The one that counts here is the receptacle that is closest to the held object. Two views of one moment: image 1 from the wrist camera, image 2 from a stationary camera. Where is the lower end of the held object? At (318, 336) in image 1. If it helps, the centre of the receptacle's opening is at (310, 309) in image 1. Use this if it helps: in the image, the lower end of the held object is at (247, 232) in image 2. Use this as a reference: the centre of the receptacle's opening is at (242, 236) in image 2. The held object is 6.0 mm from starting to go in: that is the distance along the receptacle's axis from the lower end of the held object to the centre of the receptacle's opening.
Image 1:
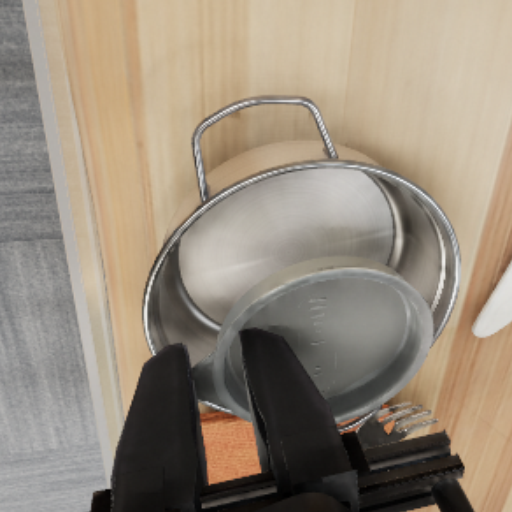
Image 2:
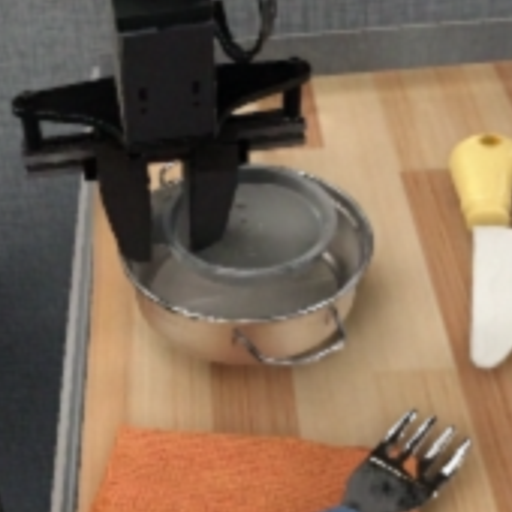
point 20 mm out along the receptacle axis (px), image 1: (327, 359)
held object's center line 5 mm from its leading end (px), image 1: (323, 349)
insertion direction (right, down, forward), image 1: [-0.18, -0.46, 0.87]
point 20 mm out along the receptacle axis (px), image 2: (242, 194)
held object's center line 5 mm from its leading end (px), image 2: (248, 222)
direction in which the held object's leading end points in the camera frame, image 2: [0.13, 0.67, 0.73]
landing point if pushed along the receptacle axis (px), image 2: (247, 244)
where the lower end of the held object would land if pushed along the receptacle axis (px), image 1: (313, 322)
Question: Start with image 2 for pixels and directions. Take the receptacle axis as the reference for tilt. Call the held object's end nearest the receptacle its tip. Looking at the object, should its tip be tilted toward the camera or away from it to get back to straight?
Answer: toward
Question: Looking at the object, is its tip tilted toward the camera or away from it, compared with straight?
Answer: away
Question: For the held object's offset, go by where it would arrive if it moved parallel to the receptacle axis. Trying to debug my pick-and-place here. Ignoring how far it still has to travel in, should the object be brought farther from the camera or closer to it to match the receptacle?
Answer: Farther
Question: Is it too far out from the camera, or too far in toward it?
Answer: Too far in toward the camera, 5 mm.
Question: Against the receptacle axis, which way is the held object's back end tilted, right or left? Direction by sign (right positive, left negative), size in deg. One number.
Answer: 1
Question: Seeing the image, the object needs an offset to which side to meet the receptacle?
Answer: The left
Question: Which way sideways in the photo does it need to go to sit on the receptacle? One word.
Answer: left
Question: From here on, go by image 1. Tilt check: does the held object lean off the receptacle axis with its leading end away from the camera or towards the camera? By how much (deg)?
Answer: towards, 4 degrees
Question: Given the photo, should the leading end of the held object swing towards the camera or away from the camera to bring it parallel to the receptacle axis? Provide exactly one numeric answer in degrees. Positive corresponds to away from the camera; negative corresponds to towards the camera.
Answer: 4
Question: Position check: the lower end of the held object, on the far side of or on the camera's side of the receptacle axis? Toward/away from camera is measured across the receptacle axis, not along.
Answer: far side
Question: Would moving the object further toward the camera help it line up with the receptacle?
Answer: Yes
